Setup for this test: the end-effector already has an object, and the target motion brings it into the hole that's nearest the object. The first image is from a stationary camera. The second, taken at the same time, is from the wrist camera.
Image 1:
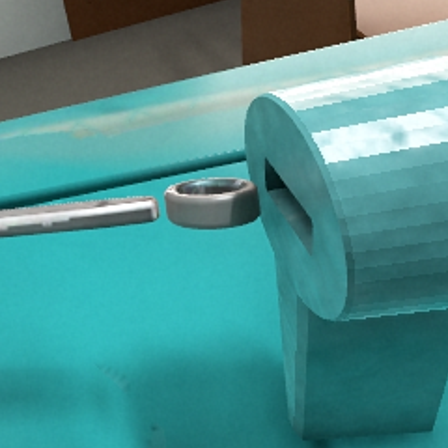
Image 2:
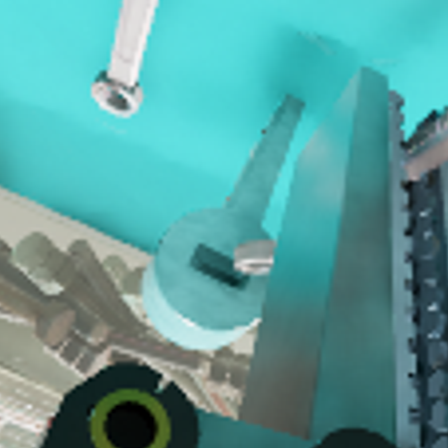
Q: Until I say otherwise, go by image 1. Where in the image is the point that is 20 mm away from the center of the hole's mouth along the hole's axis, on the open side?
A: (126, 230)

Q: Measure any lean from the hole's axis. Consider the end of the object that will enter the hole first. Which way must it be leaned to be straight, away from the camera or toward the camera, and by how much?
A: Away from the camera, 2°

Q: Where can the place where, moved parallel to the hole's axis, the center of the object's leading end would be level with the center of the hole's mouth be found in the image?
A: (267, 195)

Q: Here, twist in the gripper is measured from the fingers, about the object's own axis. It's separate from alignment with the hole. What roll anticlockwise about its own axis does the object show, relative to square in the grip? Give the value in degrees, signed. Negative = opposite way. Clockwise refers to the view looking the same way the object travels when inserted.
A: 18

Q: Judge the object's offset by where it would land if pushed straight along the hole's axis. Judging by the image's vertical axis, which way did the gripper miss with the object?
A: Up

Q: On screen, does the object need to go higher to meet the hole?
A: No

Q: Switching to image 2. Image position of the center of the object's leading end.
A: (253, 262)

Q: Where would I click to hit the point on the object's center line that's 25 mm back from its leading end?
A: (296, 233)

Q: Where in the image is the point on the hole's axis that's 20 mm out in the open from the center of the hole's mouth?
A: (244, 238)

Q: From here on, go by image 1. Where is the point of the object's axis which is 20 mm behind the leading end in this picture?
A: (111, 212)

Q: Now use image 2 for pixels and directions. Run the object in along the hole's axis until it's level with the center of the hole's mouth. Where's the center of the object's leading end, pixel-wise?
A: (251, 264)

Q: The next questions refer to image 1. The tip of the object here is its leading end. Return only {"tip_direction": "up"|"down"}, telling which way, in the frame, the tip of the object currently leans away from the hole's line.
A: {"tip_direction": "down"}

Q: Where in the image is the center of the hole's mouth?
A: (286, 203)

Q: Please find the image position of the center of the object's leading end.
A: (257, 197)

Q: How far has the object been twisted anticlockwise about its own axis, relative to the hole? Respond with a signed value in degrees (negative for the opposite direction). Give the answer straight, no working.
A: 25

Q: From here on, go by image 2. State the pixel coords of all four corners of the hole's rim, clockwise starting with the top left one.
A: (198, 242), (253, 268), (243, 292), (187, 266)

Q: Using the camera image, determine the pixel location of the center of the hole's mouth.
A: (220, 267)

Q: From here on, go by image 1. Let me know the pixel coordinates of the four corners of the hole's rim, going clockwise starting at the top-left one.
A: (264, 155), (312, 221), (312, 258), (265, 189)

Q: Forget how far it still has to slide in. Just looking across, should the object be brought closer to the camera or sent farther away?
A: closer

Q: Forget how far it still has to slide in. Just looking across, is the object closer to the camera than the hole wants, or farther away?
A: farther away
